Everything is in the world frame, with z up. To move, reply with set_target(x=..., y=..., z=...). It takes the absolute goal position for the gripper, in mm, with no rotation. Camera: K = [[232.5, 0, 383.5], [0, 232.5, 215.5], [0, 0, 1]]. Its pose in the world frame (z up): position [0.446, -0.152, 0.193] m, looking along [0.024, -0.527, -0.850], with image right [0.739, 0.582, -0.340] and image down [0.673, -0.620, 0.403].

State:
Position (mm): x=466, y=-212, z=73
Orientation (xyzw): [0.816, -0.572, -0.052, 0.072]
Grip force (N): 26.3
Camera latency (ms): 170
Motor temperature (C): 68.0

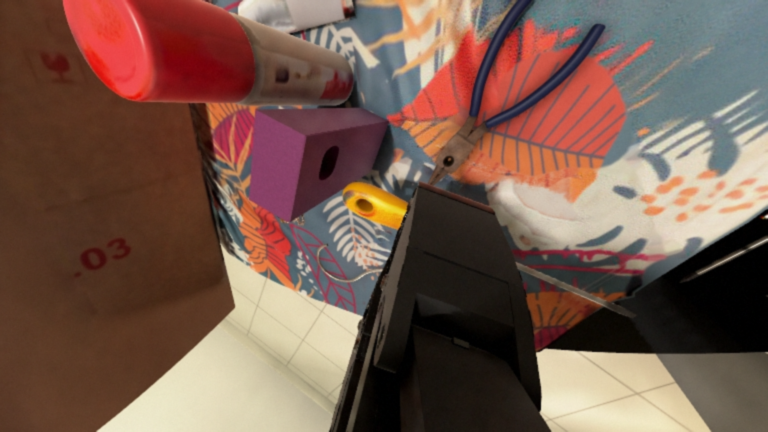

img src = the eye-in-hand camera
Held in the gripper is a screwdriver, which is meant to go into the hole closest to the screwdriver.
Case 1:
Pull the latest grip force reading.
26.3 N
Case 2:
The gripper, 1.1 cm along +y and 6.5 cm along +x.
set_target(x=531, y=-201, z=73)
